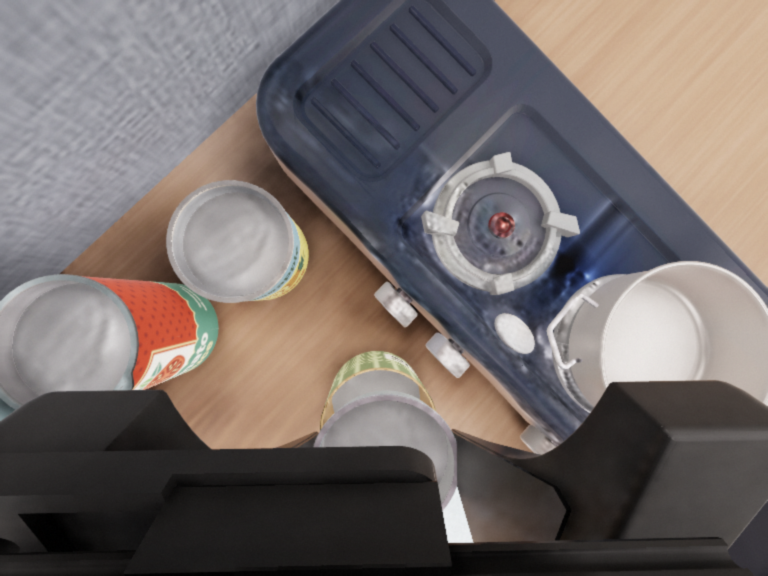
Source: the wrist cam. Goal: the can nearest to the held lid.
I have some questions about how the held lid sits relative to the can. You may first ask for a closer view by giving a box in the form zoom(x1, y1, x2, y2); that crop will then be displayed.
zoom(270, 320, 490, 540)
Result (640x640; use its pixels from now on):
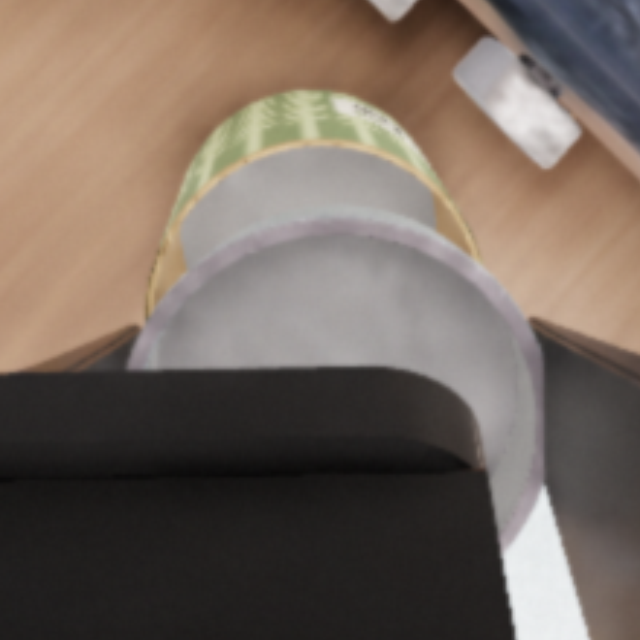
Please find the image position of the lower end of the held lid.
(335, 383)
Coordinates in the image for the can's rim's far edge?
(343, 476)
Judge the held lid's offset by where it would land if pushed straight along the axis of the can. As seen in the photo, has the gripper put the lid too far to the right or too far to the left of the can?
It has put it too far to the right.
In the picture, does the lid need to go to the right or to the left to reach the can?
It needs to go to the left.
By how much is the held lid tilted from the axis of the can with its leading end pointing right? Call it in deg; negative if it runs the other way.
4
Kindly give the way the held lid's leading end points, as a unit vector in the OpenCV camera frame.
[-0.02, -0.08, 1.00]
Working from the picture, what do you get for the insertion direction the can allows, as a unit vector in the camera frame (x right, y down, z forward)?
[-0.07, 0.03, 1.00]
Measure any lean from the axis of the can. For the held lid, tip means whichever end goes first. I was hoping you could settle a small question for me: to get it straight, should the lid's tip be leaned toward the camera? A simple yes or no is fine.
No
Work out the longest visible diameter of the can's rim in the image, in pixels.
337 px
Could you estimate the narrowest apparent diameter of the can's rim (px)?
322 px
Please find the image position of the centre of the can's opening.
(319, 311)
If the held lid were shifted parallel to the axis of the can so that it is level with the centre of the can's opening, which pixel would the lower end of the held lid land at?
(325, 319)
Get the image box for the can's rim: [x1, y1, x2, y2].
[153, 147, 479, 477]
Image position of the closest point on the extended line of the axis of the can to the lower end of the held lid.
(328, 374)
